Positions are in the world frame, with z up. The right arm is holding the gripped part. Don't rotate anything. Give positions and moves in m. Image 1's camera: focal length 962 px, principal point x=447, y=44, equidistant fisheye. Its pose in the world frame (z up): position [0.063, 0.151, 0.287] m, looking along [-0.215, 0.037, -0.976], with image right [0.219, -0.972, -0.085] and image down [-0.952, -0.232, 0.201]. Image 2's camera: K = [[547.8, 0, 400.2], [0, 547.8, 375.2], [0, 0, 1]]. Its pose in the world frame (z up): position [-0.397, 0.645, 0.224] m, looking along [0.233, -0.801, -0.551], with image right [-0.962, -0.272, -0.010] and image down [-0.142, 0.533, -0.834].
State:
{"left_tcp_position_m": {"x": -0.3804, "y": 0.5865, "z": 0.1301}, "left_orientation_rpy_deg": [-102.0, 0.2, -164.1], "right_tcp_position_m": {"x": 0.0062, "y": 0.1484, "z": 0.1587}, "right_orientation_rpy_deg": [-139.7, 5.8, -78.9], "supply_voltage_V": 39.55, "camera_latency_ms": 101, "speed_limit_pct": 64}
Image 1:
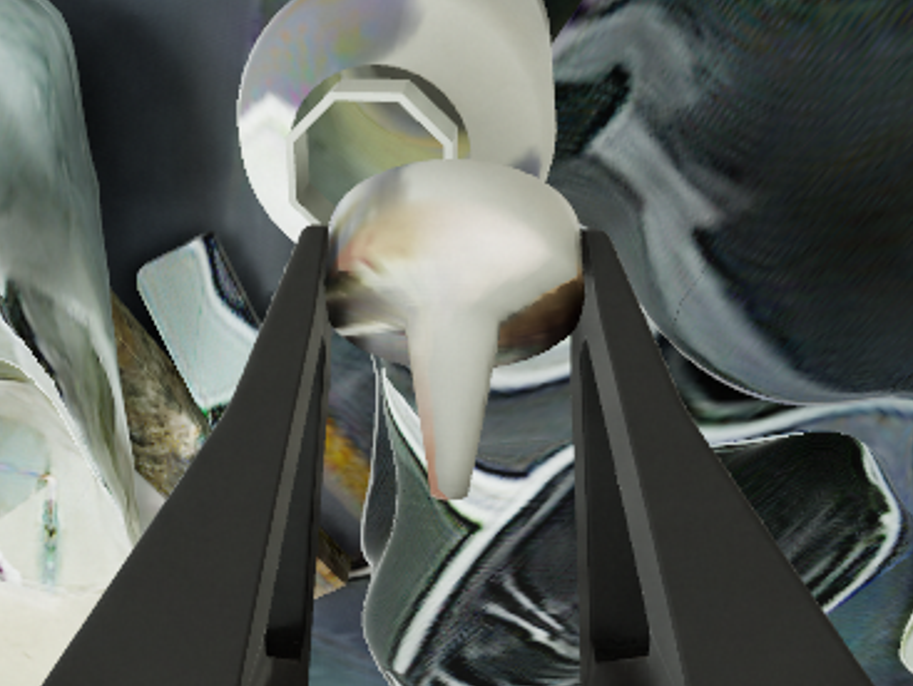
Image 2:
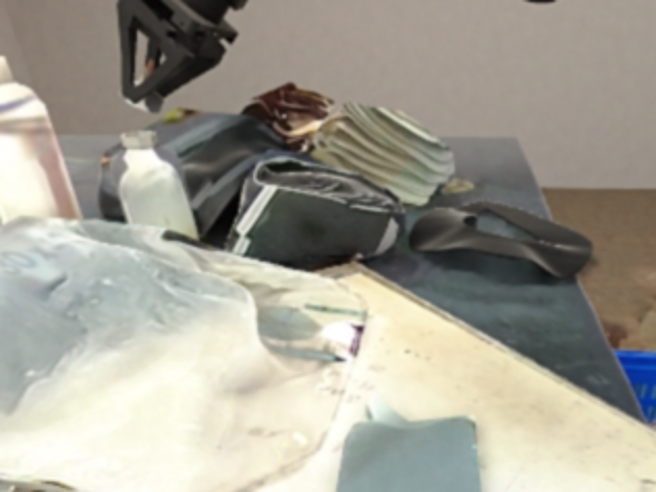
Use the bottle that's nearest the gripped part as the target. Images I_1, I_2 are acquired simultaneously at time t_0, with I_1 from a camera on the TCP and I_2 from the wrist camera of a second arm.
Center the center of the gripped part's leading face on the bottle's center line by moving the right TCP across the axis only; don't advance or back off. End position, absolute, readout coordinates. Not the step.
{"x": 0.0030, "y": 0.1651, "z": 0.1587}
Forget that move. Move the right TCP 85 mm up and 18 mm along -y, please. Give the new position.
{"x": 0.0062, "y": 0.1304, "z": 0.2437}
